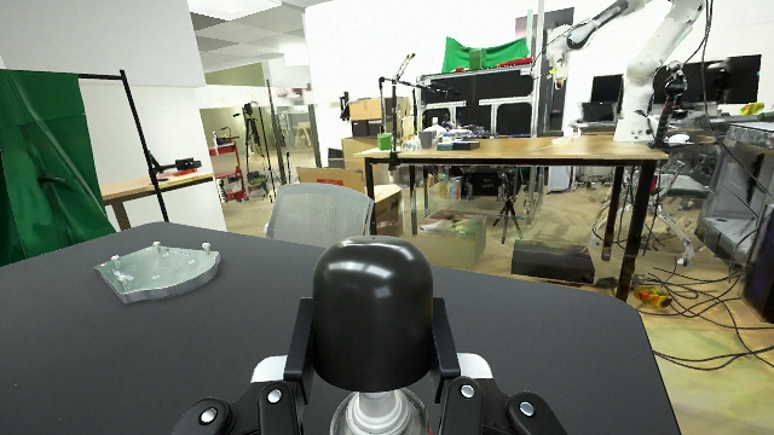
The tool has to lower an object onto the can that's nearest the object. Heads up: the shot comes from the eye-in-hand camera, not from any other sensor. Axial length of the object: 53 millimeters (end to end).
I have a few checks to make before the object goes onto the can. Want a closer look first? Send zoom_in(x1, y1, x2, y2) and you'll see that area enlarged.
zoom_in(260, 190, 500, 430)
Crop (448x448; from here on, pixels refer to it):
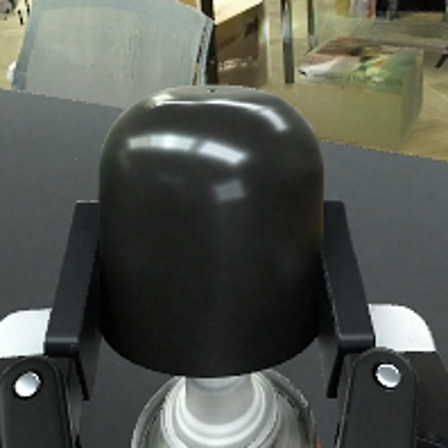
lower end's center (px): (211, 309)
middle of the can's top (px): (216, 366)
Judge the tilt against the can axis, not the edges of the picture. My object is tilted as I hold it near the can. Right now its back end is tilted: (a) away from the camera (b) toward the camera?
a
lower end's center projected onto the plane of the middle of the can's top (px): (219, 381)
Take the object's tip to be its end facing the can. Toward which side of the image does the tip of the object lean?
Left
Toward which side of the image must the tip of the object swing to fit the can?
Right
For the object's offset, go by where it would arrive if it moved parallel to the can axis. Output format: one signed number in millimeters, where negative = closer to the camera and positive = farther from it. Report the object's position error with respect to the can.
-5
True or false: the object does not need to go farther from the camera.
False
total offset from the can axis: 5 mm
